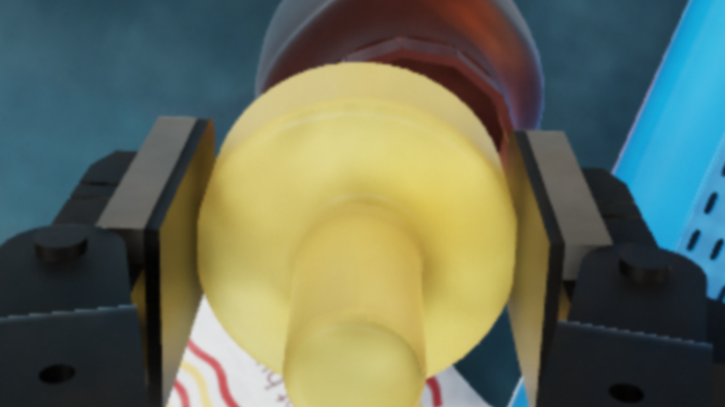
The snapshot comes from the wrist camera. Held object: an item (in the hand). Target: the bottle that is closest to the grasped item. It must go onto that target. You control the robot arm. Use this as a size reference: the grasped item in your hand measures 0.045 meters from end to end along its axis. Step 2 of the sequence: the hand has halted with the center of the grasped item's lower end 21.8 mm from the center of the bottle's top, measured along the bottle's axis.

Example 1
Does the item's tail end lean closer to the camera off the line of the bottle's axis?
no
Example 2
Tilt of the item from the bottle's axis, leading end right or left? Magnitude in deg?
right, 1°
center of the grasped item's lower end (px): [358, 202]
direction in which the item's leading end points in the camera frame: [-0.03, -0.29, 0.96]
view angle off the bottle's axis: 16°
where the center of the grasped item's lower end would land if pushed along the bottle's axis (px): [358, 158]
